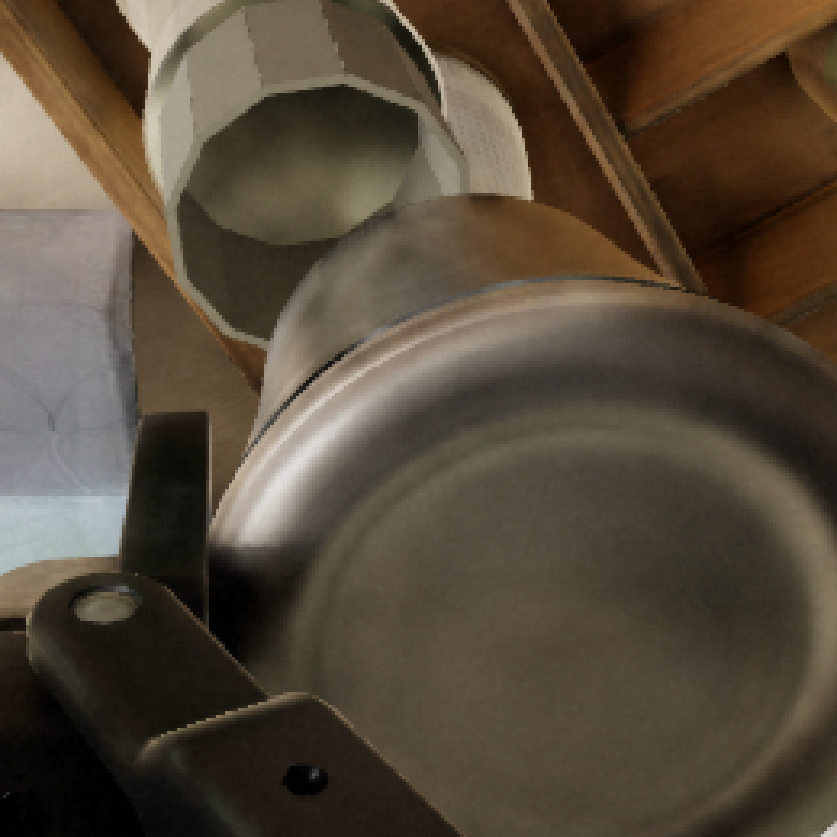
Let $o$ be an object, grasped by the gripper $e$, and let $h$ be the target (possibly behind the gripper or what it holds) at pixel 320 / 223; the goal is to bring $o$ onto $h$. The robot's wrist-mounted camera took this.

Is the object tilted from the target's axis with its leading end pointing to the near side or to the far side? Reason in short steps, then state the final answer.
If it were straight, the object would be seen about 32° from end-on
It's seen about 24° from end-on
Its rear end leans 32 - 24 = 8° to the near side, so its leading end points to the far side
So: far side

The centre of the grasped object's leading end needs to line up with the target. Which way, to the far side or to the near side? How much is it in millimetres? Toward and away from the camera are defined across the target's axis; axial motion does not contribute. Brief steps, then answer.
Leading end at (464, 385), target at (320, 223)
Gap along the axis ≈ 35.2 mm
Pushed straight on, it lands at (416, 260)
Its miss has a component of 65.1 px to the far side
Scale that way ≈ 6.46 px/mm
Offset = 65.1 / 6.46 = 10.1 mm
So: near side, 10.1 mm
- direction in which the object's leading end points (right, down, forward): [0.00, -0.37, 0.93]
